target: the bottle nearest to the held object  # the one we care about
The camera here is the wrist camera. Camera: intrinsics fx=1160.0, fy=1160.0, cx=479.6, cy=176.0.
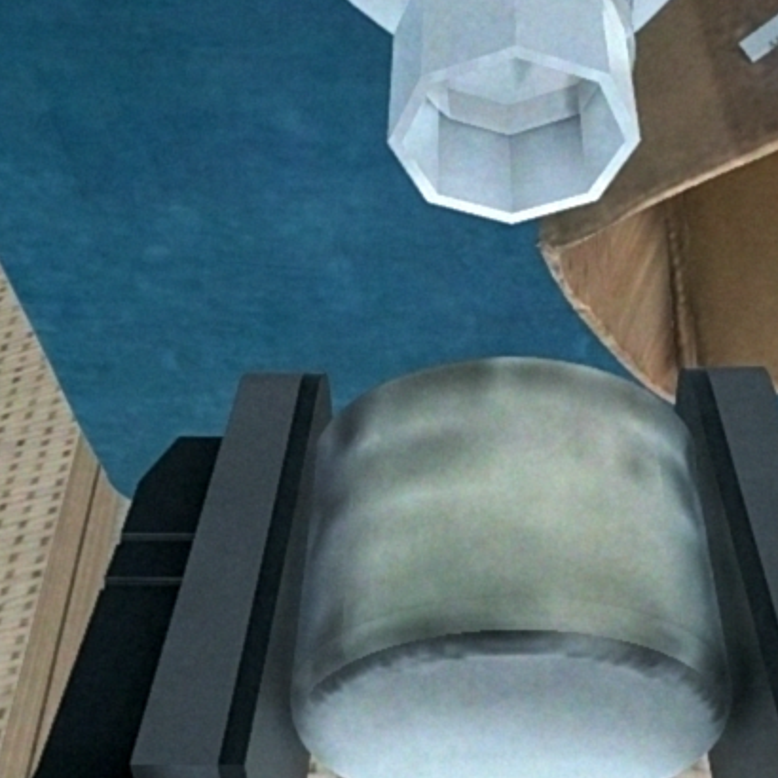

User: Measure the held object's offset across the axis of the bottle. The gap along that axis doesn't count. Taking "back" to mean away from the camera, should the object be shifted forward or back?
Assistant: forward
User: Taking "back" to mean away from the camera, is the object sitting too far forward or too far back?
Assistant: too far back
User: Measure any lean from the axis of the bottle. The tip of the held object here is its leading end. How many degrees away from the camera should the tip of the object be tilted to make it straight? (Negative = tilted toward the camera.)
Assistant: -5°
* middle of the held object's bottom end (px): (504, 476)
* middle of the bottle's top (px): (514, 141)
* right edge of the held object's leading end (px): (697, 470)
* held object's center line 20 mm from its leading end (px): (511, 719)
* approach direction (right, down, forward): [-0.01, -0.73, 0.68]
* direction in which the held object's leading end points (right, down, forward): [-0.01, -0.68, 0.74]
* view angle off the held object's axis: 57 degrees
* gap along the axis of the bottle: 37.8 mm
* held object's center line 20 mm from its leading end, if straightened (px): (511, 728)
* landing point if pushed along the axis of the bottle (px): (494, 152)
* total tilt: 5 degrees
